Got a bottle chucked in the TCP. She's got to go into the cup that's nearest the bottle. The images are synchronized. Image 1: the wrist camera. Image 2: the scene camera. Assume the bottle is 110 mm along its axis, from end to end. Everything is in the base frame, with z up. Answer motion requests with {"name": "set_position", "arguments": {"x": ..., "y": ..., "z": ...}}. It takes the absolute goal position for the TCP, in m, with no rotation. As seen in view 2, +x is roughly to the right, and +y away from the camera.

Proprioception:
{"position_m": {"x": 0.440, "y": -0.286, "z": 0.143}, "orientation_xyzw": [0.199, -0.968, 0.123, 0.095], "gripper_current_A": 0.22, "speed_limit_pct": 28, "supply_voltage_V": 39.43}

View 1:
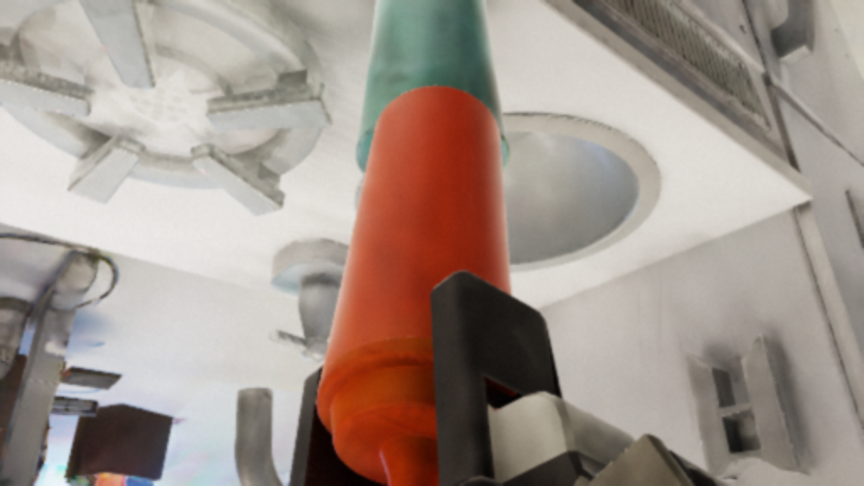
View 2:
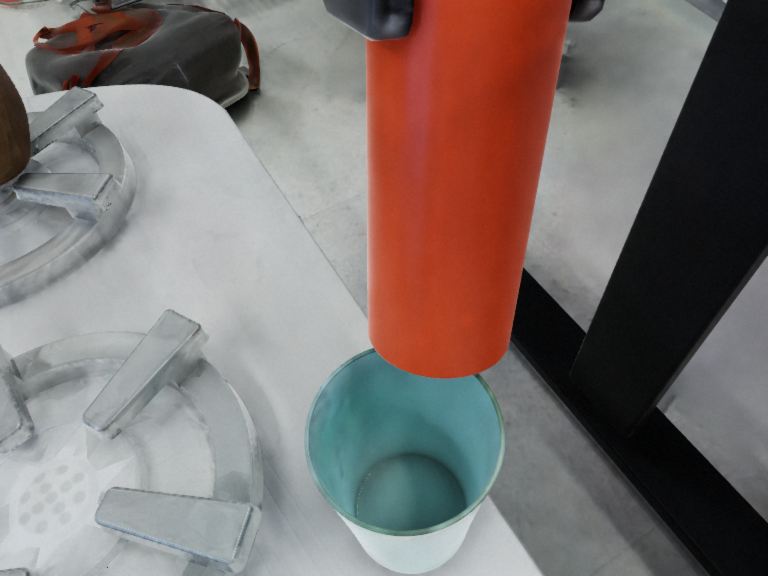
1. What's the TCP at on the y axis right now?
-0.286
